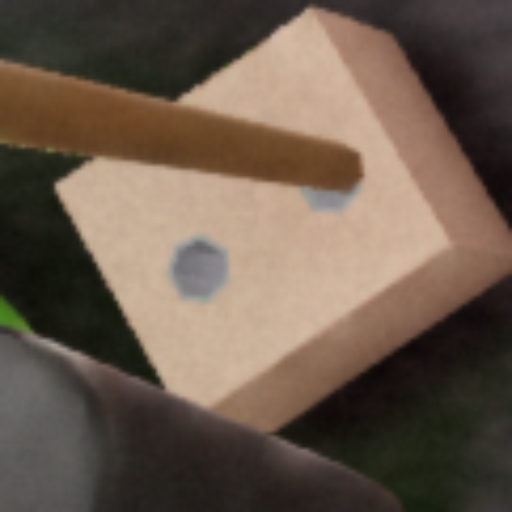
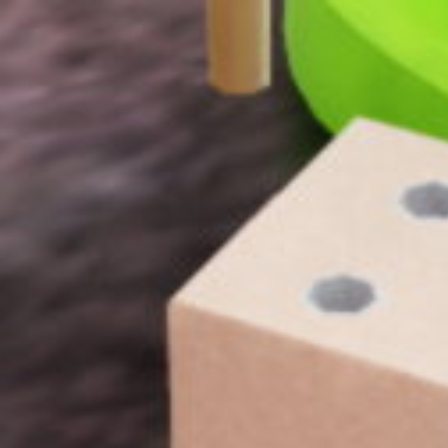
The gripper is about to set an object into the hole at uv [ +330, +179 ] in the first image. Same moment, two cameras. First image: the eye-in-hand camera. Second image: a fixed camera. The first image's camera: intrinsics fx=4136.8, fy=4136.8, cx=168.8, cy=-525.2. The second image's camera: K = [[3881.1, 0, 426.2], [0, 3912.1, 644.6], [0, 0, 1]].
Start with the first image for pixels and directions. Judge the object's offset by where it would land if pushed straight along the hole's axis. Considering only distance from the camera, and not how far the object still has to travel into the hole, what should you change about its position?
Move it farther from the camera

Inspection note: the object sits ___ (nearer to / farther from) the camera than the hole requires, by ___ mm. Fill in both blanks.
Nearer to, 8.3 mm

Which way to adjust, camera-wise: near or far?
Far.
